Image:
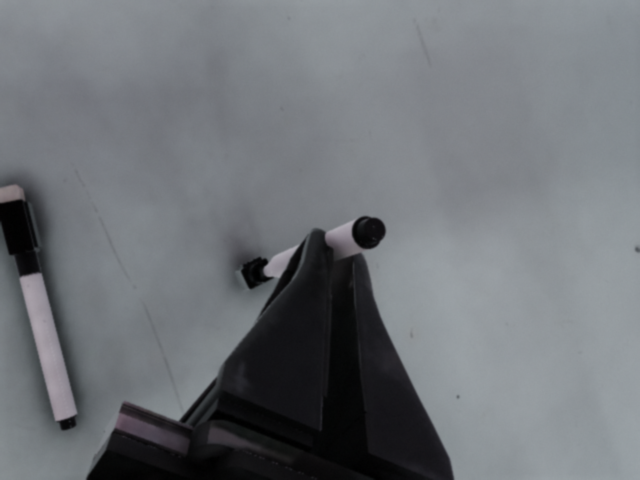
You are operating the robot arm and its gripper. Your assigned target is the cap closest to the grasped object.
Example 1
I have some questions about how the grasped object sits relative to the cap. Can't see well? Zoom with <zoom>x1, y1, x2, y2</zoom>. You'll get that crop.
<zoom>210, 230, 310, 330</zoom>
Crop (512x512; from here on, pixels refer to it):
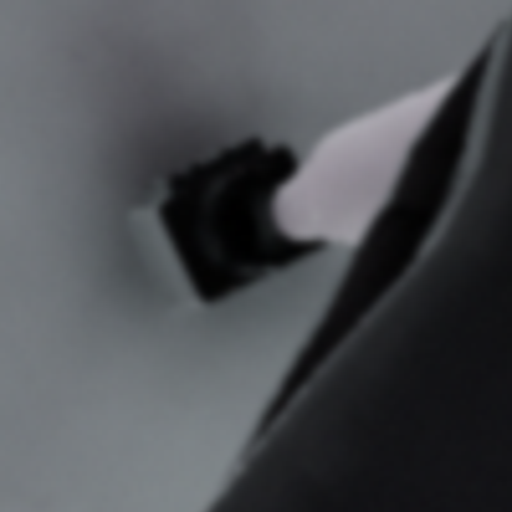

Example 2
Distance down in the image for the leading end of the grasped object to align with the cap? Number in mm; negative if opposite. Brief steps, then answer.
Leading end at (280, 217), cap at (264, 217)
Gap along the axis ≈ 26.5 mm
Pushed straight in, it lands at (228, 234)
Its miss has a component of 17.5 px down in the image
Scale that way ≈ 11.31 px/mm
Offset = 17.5 / 11.31 = 1.5 mm
Answer: -1.5

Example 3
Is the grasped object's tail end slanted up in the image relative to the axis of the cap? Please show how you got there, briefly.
Leading end at (280, 217)
20 mm back along its center line: (371, 182)
If it were straight, that would be at (327, 202)
The difference has a component of 21.4 px up in the image
At about 13.65 px/mm, that's 21.4 / 13.65 = 1.6 mm
Its tail end leans asin(1.6 / 20) = 5° that way, so its leading end points down in the image
Answer: Yes

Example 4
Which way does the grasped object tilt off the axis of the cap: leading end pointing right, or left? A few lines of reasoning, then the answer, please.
Leading end at (280, 217)
20 mm back along its center line: (371, 182)
If it were straight, that would be at (327, 202)
The difference has a component of 44.2 px right
At about 13.43 px/mm, that's 44.2 / 13.43 = 3.3 mm
Its tail end leans asin(3.3 / 20) = 9° that way, so its leading end points left
Answer: Left

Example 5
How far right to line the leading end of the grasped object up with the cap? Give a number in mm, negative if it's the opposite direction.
3.2
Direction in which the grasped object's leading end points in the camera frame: [-0.42, 0.18, 0.89]
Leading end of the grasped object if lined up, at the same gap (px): (320, 199)
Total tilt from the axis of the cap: 10°
